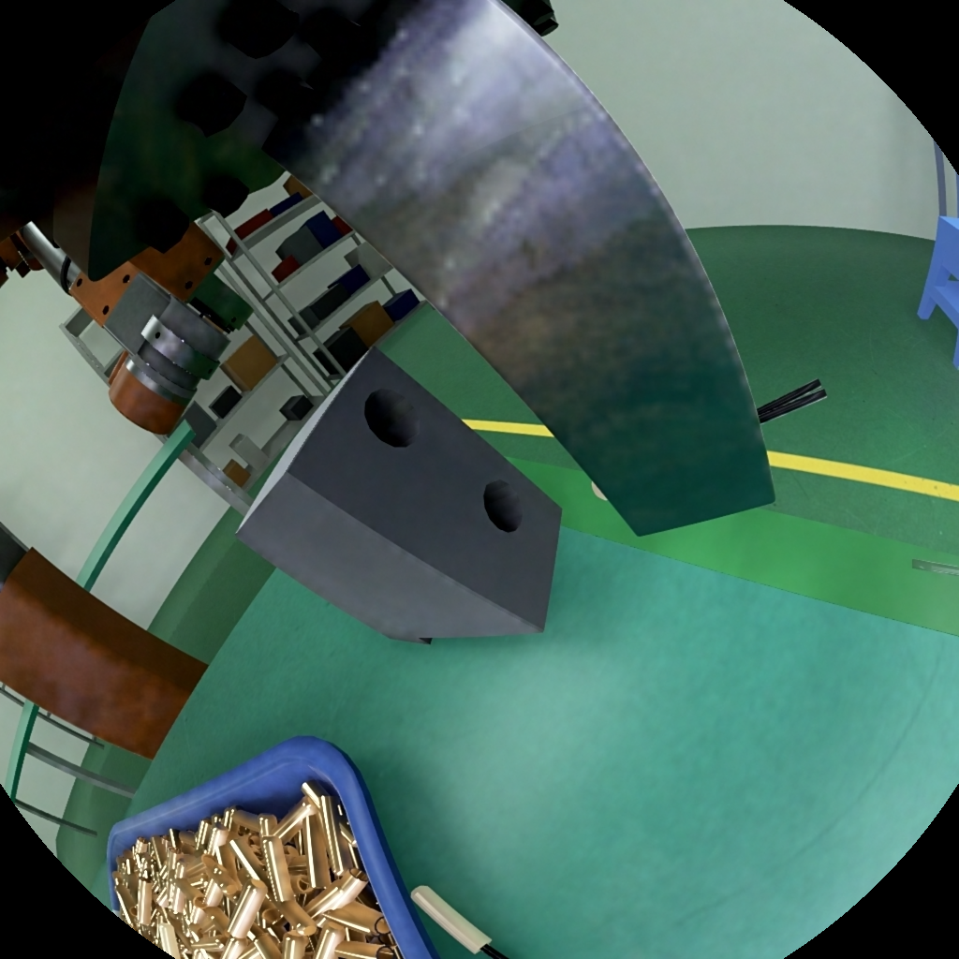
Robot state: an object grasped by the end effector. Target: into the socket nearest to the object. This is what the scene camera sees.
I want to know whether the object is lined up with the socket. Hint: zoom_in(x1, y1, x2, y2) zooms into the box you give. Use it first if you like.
zoom_in(470, 420, 660, 610)
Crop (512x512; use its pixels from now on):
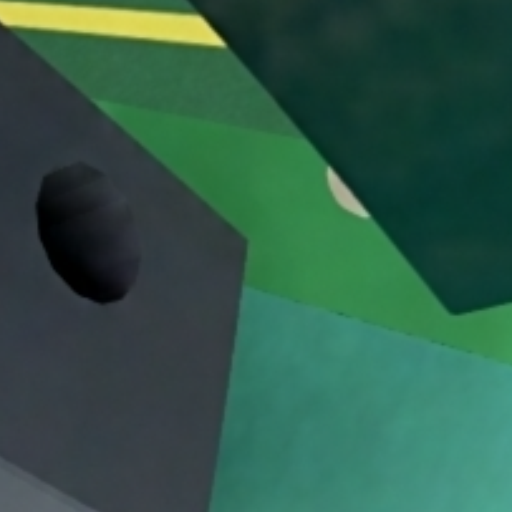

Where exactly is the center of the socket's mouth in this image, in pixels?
(90, 231)

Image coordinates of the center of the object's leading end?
(343, 184)

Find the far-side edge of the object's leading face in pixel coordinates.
(361, 177)

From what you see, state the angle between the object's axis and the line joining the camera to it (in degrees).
60.9

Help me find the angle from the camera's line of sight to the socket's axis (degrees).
50.5

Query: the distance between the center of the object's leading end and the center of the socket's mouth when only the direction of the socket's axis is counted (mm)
20.1

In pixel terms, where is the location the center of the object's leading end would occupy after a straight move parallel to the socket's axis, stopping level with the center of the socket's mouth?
(127, 260)

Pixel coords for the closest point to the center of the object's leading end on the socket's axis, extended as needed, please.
(308, 148)

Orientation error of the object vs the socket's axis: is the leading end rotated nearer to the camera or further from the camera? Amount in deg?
3.4° further

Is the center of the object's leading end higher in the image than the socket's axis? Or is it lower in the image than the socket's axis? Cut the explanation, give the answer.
lower

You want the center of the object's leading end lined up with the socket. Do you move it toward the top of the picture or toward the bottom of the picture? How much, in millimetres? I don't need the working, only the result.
3.1 mm up

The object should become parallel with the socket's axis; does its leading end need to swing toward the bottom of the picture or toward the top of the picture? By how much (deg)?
3.0° up

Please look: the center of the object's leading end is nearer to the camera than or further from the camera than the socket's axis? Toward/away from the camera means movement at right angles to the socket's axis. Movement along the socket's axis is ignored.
further

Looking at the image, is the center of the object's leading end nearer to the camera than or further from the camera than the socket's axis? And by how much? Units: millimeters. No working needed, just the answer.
3.1 mm further
